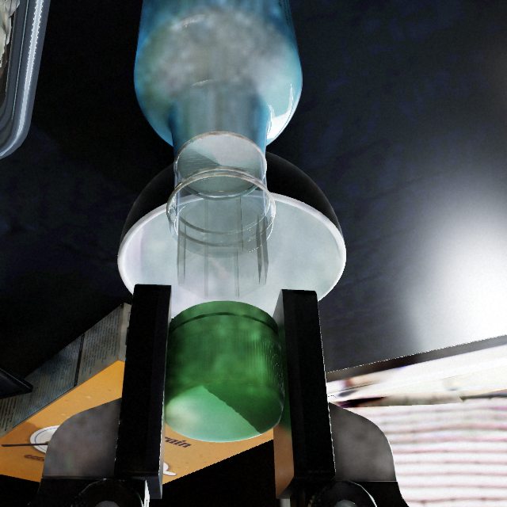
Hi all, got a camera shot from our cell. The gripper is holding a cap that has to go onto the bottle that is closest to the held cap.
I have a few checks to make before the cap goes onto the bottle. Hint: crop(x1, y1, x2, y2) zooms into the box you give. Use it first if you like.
crop(90, 150, 340, 400)
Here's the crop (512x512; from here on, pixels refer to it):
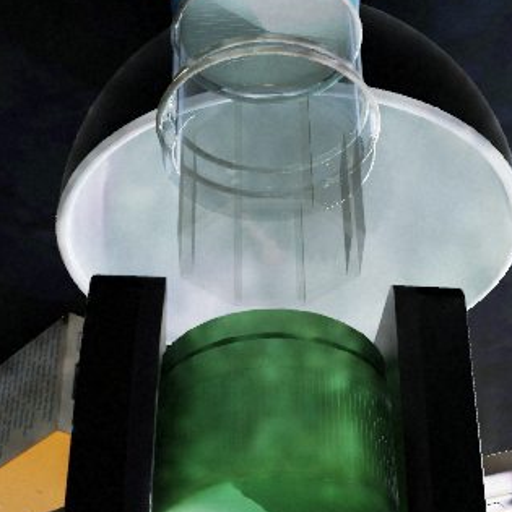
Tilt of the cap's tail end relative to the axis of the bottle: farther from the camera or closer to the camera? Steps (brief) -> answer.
Leading end at [271, 383]
10 mm back along its center line: [272, 463]
If it were straight, that would be at [273, 470]
The difference has a component of 5.7 px closer to the camera
At about 4.27 px/mm, that's 5.7 / 4.27 = 1.3 mm
Its tail end leans asin(1.3 / 10) = 7° that way, so its leading end points farther from the camera
=> Closer
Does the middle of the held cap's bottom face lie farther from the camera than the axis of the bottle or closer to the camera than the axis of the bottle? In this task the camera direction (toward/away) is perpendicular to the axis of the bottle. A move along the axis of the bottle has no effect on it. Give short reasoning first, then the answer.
Leading end at [271, 383], bottle at [271, 256]
Gap along the axis ≈ 9.9 mm
Pushed straight on, it lands at [270, 304]
Its miss has a component of 48.3 px farther from the camera
Scale that way ≈ 5.15 px/mm
Offset = 48.3 / 5.15 = 9.4 mm
=> Farther
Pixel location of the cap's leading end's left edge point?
[153, 386]
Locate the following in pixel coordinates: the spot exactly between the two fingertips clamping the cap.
[275, 321]
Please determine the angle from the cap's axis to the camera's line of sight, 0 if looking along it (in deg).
53 degrees
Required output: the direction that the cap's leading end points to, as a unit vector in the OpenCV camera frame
[-0.05, -0.70, 0.71]
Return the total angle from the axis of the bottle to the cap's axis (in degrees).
8 degrees
